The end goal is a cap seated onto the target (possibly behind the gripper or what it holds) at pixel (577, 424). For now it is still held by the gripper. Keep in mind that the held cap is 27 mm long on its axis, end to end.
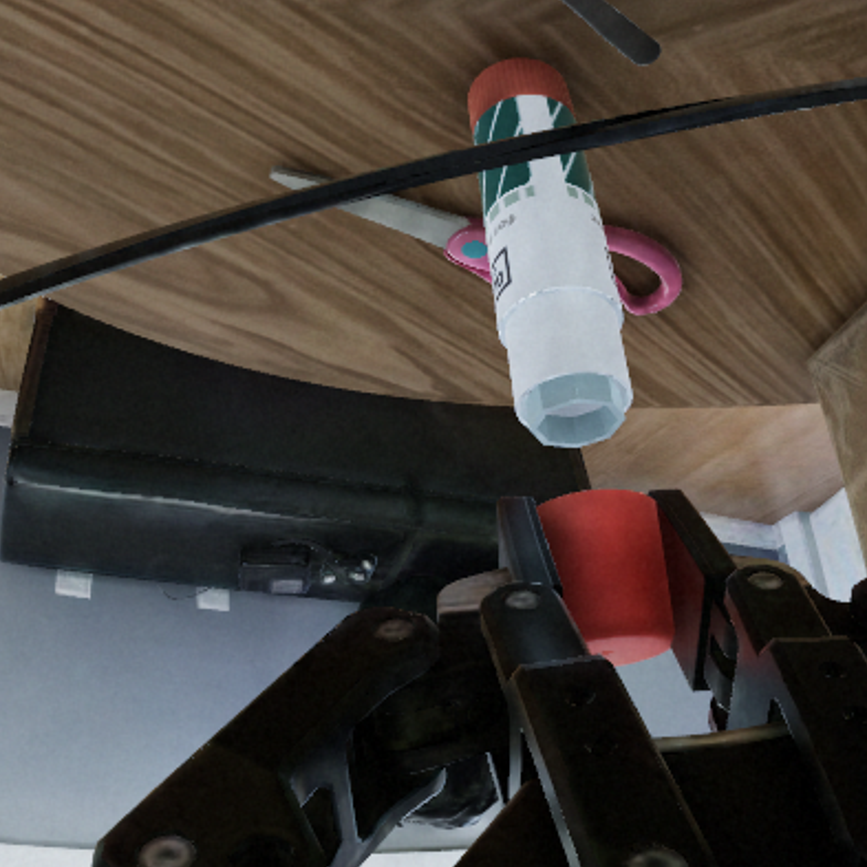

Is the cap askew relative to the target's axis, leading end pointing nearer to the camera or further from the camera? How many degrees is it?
Nearer, 2°

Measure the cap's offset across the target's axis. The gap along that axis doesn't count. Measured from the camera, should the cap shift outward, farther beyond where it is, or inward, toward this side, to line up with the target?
Inward

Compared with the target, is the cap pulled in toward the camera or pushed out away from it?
Pushed out
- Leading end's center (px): (590, 518)
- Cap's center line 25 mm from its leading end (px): (606, 645)
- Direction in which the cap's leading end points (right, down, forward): [-0.05, -0.91, 0.41]
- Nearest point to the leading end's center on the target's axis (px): (590, 509)
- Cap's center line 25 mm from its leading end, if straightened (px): (607, 644)
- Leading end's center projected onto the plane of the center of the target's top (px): (577, 434)
